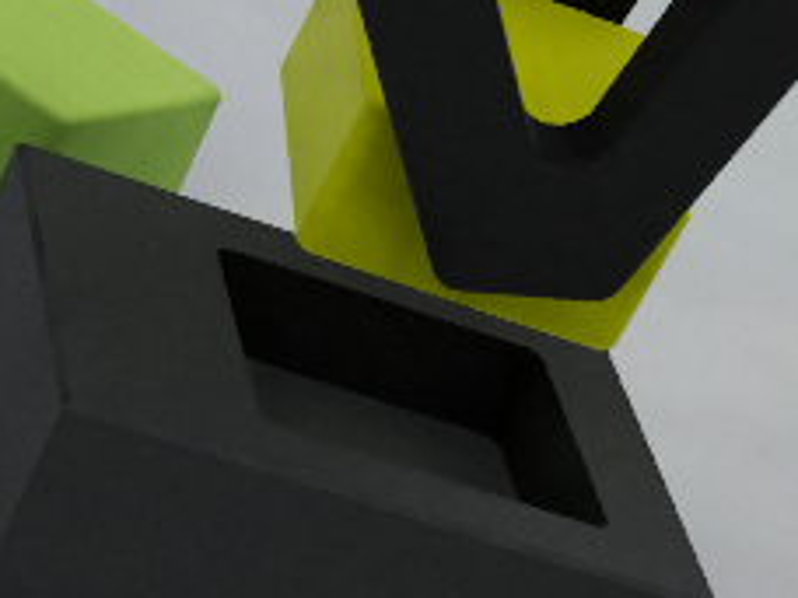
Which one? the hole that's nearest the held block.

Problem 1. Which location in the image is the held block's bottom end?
(440, 210)

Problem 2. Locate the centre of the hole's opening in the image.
(408, 384)

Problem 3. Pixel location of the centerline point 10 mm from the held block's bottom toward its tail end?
(492, 114)

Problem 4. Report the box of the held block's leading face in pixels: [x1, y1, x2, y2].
[274, 67, 614, 361]

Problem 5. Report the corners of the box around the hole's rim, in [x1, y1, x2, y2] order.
[214, 244, 612, 532]

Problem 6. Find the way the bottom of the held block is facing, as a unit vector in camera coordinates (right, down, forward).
[-0.39, 0.76, 0.51]

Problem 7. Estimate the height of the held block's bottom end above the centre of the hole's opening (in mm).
11 mm

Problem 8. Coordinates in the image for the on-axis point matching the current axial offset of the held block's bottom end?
(463, 272)

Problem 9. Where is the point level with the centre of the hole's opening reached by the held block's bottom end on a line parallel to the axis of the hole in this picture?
(387, 320)

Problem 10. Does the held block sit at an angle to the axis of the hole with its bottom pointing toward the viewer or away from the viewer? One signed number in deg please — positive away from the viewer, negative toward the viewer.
7.7

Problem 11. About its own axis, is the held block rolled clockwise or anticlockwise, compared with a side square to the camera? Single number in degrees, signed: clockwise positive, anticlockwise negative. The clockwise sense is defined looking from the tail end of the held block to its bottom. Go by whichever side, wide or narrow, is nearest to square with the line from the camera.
-19.4

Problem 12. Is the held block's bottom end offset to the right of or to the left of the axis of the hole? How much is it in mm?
Left, 4 mm

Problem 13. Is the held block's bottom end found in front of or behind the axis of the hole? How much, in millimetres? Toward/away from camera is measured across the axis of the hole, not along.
Behind, 10 mm

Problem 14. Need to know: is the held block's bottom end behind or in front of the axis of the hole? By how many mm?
Behind, 10 mm

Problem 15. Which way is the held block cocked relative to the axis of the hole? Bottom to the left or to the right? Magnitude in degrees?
Left, 2.3°
